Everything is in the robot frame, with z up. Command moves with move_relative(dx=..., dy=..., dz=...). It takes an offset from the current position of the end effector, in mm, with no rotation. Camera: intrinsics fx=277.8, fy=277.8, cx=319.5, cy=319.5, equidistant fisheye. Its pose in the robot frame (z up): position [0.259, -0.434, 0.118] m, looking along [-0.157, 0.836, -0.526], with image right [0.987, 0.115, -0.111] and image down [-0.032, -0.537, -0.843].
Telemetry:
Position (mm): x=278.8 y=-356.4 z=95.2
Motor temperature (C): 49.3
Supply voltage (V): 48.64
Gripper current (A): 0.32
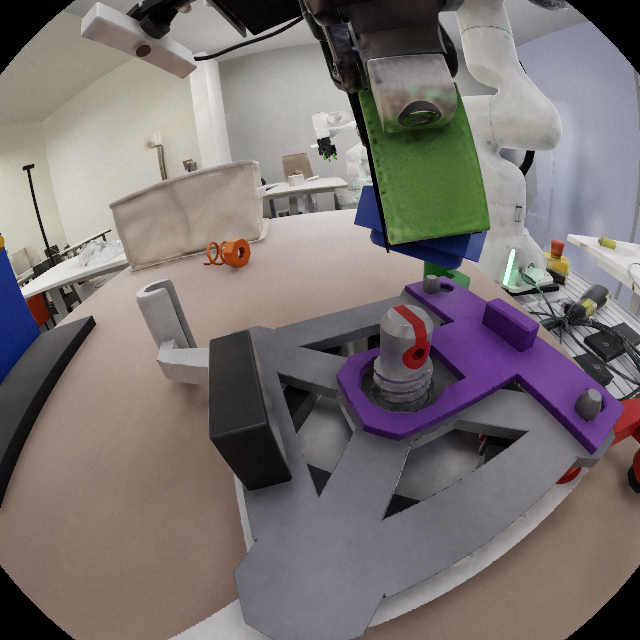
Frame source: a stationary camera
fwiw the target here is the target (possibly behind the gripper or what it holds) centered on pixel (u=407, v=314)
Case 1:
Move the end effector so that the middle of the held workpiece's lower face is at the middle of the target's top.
move_relative(dx=-2.8, dy=-7.7, dz=-15.4)
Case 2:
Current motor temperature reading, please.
49.3 C
